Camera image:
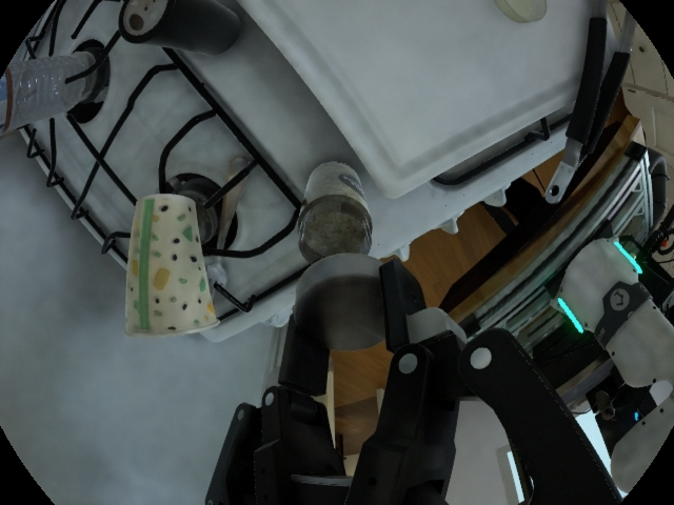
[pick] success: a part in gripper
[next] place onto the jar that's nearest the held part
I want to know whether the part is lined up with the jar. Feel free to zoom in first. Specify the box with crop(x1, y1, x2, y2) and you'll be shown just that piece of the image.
crop(230, 180, 450, 400)
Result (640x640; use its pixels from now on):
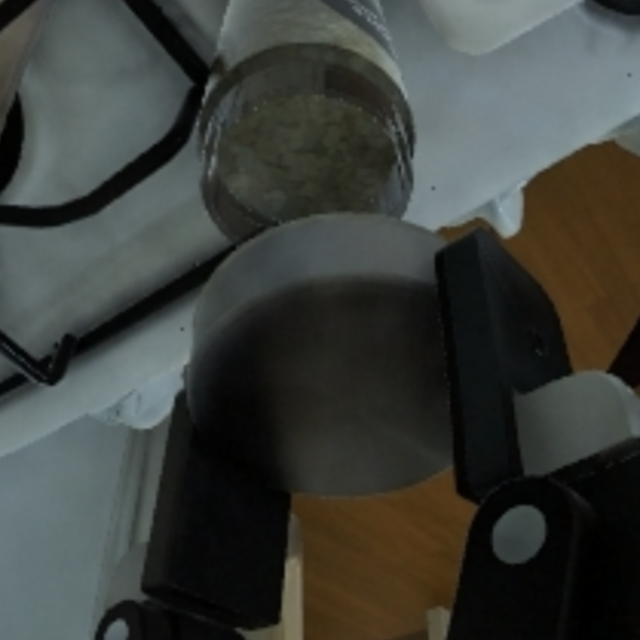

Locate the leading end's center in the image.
[345, 338]

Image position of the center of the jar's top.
[306, 184]

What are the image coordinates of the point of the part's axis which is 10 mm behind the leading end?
[347, 386]

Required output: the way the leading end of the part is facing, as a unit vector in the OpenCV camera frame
[-0.01, -0.53, 0.85]

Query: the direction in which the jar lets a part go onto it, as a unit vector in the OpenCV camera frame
[-0.01, -0.56, 0.83]

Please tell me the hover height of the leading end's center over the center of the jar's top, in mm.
33

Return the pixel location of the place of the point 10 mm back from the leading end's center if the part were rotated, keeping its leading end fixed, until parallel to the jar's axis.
[348, 388]

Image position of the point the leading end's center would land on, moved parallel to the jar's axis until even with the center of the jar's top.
[336, 215]

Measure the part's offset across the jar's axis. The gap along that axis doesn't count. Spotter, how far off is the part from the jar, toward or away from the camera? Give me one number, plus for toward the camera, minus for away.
-7 mm

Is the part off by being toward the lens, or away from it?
Away from the lens, 7 mm.

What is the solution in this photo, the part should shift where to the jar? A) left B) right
A

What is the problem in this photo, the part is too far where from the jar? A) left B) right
B

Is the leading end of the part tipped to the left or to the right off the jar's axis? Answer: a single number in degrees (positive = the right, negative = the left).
0.4

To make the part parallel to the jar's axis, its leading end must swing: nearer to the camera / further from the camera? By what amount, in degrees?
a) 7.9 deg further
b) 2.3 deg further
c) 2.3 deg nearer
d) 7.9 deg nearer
c
